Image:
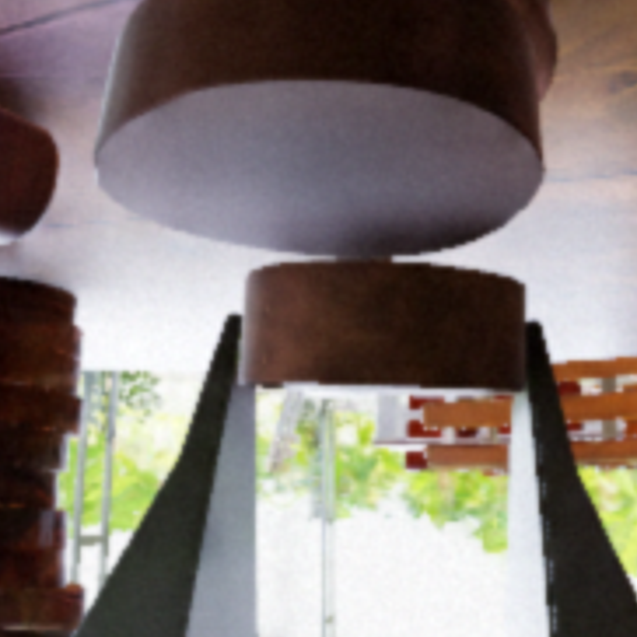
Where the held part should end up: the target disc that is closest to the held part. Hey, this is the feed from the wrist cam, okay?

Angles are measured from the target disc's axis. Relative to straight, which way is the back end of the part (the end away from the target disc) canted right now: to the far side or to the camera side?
Far side

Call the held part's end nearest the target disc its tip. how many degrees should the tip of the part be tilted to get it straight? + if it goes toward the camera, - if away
-5°

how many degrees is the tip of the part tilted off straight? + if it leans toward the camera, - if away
+5°

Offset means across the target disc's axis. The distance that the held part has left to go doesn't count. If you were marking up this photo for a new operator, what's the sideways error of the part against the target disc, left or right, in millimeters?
Right, 9 mm

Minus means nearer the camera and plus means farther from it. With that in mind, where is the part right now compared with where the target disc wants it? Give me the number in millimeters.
+34 mm
